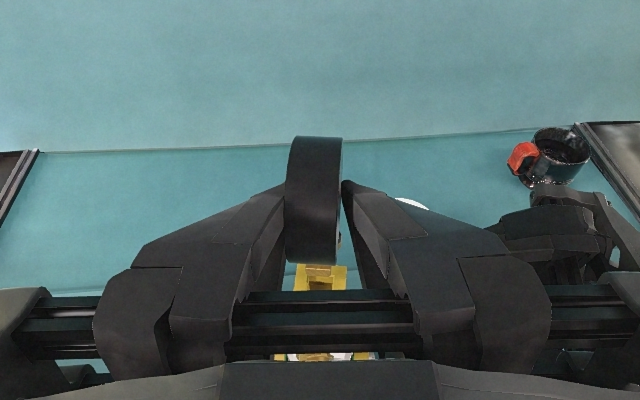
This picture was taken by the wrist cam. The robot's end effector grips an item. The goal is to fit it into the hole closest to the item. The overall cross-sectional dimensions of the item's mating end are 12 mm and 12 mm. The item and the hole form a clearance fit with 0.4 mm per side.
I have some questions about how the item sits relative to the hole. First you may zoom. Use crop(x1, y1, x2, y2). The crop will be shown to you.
crop(260, 210, 370, 320)
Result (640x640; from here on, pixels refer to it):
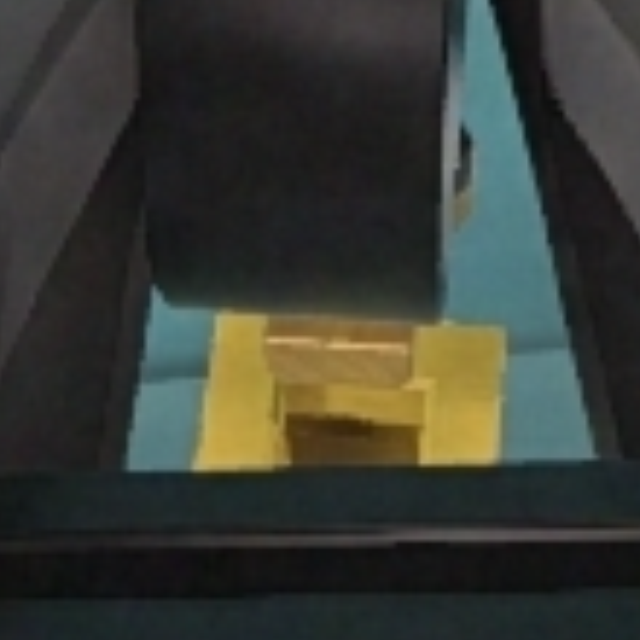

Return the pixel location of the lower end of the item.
(346, 334)

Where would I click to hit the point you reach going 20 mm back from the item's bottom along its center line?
(341, 200)

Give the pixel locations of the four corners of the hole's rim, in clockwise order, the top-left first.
(282, 369), (428, 383), (416, 520), (264, 505)

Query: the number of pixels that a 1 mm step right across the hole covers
11.5

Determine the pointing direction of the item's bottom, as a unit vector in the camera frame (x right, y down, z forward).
[0.02, 0.65, 0.76]

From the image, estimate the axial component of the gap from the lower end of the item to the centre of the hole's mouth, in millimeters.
12

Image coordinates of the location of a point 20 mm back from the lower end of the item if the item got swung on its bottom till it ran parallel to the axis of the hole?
(347, 204)

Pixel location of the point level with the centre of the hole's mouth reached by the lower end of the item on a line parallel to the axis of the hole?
(346, 402)

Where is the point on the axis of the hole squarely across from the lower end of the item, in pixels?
(348, 376)

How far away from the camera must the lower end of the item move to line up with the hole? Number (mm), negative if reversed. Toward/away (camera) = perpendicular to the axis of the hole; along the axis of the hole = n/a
-4

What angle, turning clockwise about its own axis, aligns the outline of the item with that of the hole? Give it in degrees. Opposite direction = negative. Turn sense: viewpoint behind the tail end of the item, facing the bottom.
1

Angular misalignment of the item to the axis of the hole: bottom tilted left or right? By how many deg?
1° right

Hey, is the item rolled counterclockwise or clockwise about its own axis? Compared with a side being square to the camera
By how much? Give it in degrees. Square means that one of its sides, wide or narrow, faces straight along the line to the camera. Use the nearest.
7° clockwise

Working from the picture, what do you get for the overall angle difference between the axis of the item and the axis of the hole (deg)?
2

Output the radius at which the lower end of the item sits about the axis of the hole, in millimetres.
4
